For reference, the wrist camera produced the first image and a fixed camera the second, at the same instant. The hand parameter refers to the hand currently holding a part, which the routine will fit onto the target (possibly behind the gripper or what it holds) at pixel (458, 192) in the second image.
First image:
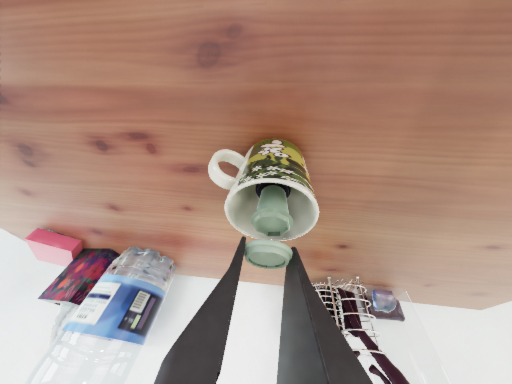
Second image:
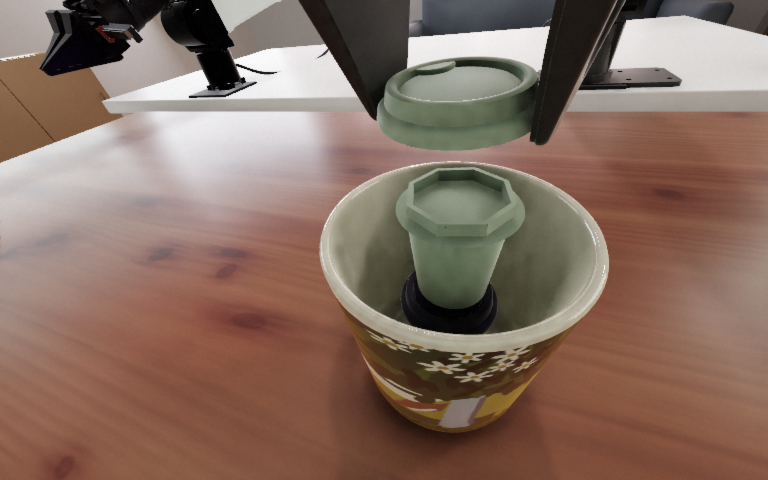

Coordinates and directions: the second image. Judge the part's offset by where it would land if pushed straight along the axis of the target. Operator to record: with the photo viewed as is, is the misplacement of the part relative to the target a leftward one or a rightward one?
Leftward
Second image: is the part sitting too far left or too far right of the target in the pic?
too far left
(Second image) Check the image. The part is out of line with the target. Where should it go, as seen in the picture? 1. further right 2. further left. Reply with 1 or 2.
1
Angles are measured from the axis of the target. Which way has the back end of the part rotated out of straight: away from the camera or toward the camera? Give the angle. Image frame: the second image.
Toward the camera, 4°
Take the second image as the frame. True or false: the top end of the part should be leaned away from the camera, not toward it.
True
